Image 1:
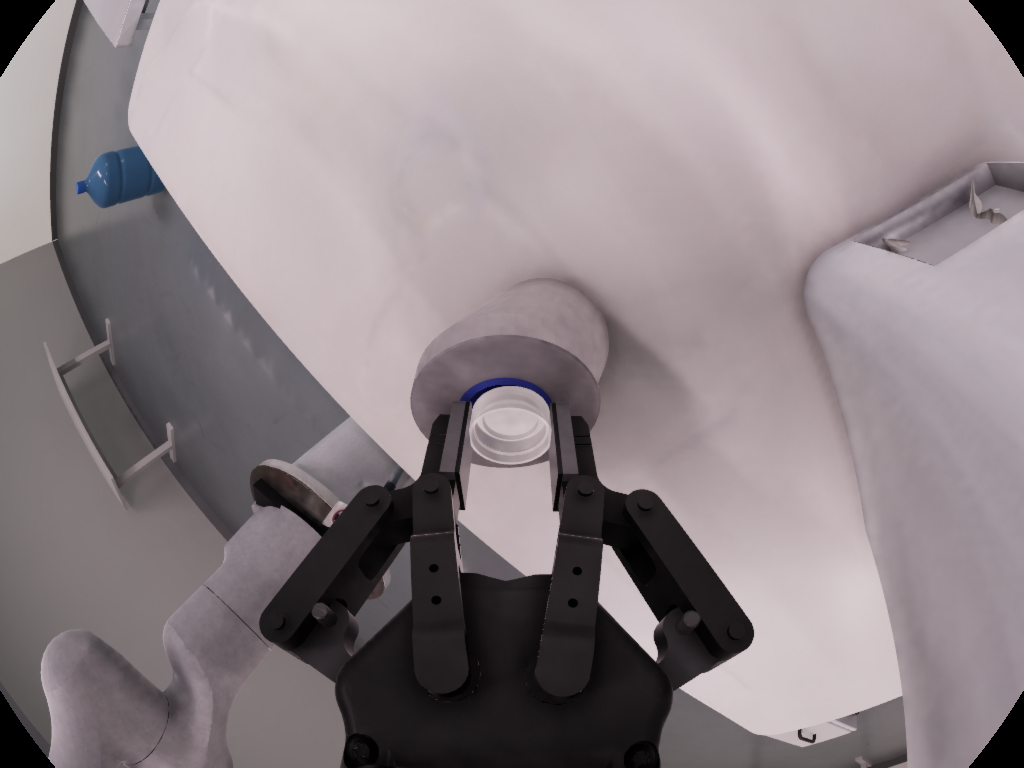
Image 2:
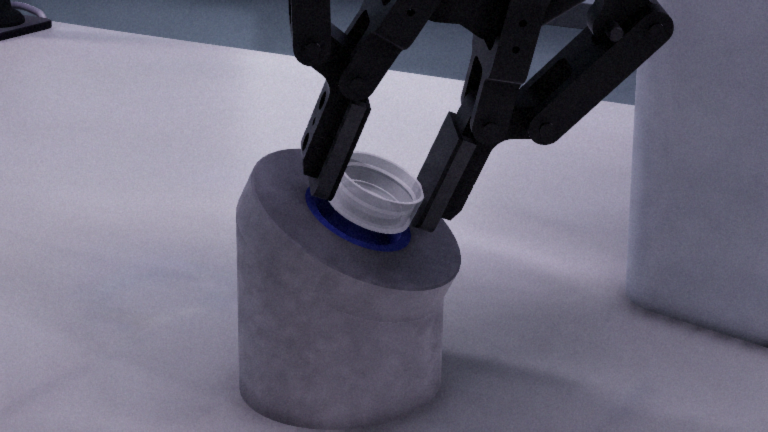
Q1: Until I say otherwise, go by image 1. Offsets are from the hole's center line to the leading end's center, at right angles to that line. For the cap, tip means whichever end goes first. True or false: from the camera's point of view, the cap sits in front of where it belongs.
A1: True
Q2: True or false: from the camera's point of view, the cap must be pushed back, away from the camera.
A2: True
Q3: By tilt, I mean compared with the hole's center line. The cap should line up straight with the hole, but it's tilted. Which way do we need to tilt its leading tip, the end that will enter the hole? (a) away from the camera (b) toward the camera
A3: b
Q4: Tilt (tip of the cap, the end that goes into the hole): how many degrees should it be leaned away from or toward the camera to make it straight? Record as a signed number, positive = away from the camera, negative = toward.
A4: -3°
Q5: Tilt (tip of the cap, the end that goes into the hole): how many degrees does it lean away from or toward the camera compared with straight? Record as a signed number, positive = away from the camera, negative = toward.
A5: 3°
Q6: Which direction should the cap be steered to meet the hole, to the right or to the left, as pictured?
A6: It should be steered to the left.
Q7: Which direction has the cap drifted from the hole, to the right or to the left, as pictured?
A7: It has drifted to the right.
